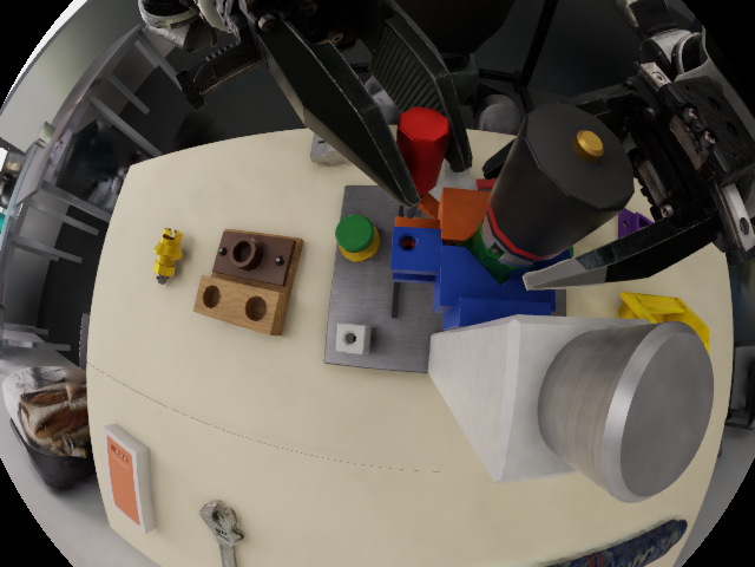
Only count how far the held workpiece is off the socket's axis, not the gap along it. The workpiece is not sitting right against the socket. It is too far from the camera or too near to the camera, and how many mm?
Too far from the camera, by 10 mm.

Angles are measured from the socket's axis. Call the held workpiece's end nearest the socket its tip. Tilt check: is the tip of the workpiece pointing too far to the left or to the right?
left

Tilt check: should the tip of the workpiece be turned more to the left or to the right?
right
